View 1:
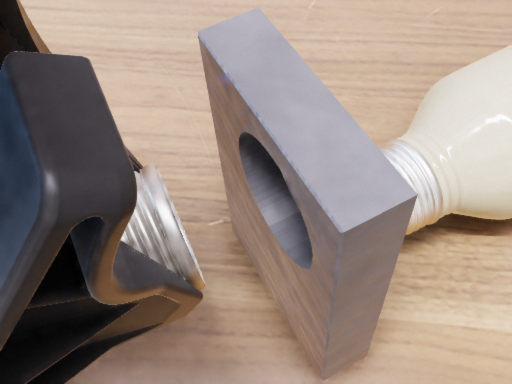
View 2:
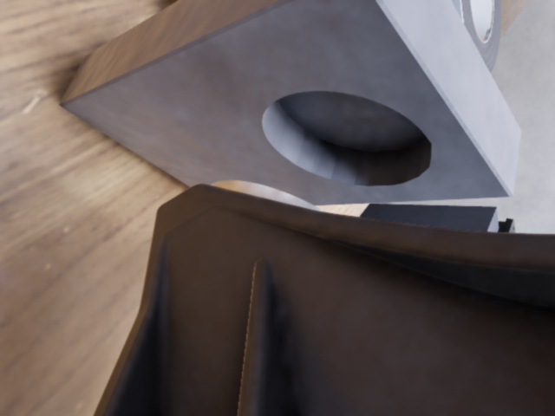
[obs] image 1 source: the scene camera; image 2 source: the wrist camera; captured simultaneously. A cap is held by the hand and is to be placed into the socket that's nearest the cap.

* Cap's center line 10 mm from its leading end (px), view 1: (148, 238)
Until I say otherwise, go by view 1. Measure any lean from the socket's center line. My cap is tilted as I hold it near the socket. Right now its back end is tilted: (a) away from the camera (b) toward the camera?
a
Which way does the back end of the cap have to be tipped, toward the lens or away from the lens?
Toward the lens
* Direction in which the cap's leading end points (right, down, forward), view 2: [0.39, -0.85, 0.35]
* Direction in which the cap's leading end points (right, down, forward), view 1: [0.92, -0.38, 0.11]
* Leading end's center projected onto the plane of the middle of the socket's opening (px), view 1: (260, 187)
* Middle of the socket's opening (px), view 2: (343, 145)
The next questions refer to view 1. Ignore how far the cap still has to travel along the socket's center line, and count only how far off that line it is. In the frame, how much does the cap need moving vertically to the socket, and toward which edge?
5.5 mm, toward the bottom edge
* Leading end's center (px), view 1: (180, 225)
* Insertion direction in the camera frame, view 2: [0.28, -0.90, 0.34]
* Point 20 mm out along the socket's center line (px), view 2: (324, 215)
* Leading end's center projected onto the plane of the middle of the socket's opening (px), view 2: (316, 129)
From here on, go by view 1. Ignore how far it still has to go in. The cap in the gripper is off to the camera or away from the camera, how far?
Away from the camera, 6.9 mm.
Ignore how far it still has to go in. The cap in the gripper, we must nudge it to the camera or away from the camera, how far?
To the camera, 6.9 mm.
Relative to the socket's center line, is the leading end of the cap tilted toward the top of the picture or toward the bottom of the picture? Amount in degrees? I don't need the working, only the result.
3° down
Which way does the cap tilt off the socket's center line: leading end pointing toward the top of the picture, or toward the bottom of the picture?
Down
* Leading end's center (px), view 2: (286, 227)
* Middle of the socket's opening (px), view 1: (273, 201)
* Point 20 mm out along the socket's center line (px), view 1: (212, 230)
